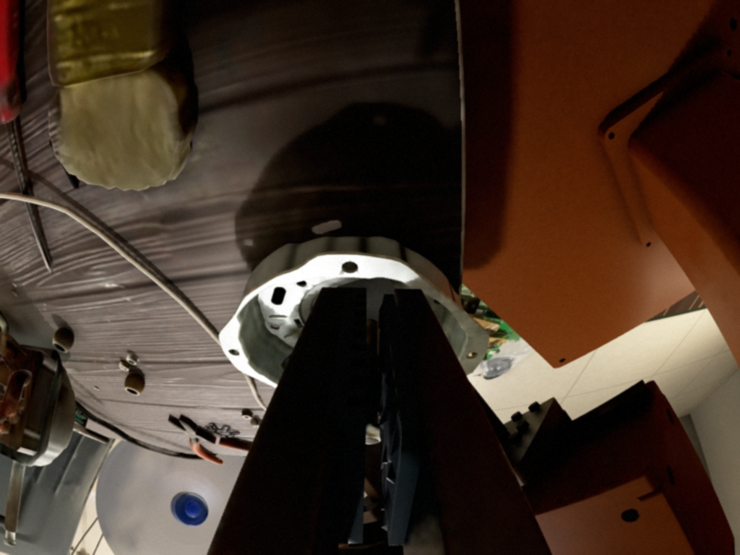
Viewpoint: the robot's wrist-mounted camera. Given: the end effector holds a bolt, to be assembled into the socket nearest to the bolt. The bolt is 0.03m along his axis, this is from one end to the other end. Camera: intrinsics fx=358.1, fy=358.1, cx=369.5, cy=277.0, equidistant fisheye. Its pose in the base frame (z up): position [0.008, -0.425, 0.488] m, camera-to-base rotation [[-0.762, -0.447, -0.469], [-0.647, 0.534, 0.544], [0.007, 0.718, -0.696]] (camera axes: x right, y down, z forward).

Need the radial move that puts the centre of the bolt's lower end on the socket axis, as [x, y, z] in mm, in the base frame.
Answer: [5.2, 2.1, 0.0]
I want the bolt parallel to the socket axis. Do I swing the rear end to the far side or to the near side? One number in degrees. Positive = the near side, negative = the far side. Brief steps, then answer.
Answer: If it were straight, the bolt would be seen about 53° from end-on
It's seen about 53° from end-on
Its rear end leans 53 - 53 = 0°
Answer: 0
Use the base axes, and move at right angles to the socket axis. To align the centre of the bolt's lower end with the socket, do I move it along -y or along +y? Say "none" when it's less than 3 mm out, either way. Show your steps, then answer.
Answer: Move right ≈ -5.4 mm, along [-0.78, -0.62, 0.00]
Move to the far side ≈ -1.7 mm, along [-0.62, 0.78, 0.00]
y: -5.4 × -0.62 + -1.7 × 0.78 = 2.0 mm
Answer: none
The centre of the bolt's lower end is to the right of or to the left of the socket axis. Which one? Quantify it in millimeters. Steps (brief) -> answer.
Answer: Leading end at (369, 322), socket at (349, 267)
Gap along the axis ≈ 17.4 mm
Pushed straight in, it lands at (369, 272)
Its miss has a component of 19.5 px right
Scale that way ≈ 3.62 px/mm
Offset = 19.5 / 3.62 = 5.4 mm
Answer: 5.4 mm right
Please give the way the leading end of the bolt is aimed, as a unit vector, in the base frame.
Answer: [-0.01, -0.01, -1.00]
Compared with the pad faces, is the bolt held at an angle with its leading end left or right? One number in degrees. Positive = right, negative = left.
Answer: 0
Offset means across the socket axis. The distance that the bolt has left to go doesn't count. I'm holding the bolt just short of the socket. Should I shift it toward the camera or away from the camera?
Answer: I should shift it toward the camera.
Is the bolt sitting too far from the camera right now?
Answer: Yes
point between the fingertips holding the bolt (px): (370, 341)
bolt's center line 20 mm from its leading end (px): (369, 396)
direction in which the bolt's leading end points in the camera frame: [0.01, -0.72, 0.69]
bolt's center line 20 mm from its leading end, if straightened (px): (370, 396)
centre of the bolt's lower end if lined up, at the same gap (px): (347, 317)
